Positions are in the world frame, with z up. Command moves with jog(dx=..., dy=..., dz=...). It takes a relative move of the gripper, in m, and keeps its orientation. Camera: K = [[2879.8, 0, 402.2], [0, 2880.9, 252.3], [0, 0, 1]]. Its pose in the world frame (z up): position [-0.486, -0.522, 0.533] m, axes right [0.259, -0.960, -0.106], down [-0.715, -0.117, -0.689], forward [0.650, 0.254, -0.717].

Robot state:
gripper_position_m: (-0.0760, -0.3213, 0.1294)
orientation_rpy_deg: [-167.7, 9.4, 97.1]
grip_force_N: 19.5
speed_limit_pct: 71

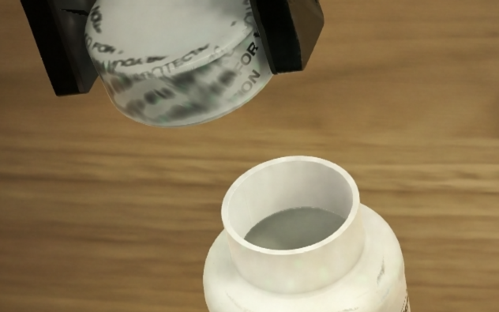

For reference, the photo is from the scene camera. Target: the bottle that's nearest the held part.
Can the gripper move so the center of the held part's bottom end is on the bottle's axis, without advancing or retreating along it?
jog(dx=0.0077, dy=-0.0116, dz=0.0000)

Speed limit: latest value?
71%

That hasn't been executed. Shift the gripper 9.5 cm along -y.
jog(dx=0.0000, dy=-0.0950, dz=0.0000)
